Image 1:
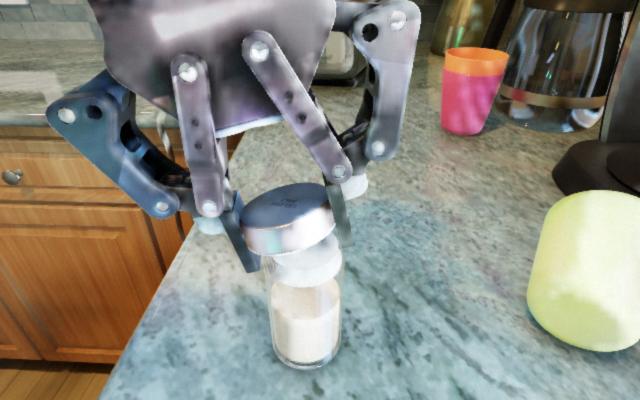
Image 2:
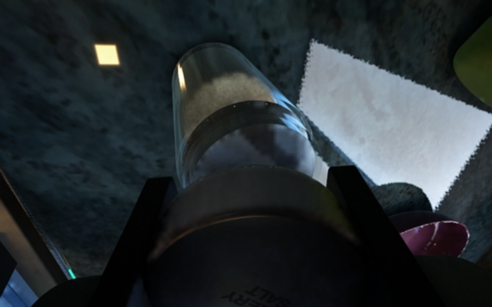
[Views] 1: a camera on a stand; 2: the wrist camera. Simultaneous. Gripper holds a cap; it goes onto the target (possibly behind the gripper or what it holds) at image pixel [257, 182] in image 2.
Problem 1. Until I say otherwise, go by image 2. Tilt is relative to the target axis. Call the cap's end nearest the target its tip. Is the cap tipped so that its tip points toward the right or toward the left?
Its tip points toward the right.

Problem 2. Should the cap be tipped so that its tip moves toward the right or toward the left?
Its tip should move toward the left.

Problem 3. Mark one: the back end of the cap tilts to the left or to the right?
left

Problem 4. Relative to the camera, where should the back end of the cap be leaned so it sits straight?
Away from the camera

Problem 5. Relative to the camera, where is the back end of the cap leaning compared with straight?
Toward the camera

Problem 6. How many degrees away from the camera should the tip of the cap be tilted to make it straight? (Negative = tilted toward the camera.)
-11°

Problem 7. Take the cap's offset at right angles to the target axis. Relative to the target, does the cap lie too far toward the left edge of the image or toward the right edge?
It lies too far toward the left edge.

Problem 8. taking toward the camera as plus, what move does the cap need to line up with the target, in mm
+4.4 mm

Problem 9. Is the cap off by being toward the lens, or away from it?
Away from the lens, 4.4 mm.

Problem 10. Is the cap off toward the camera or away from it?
away
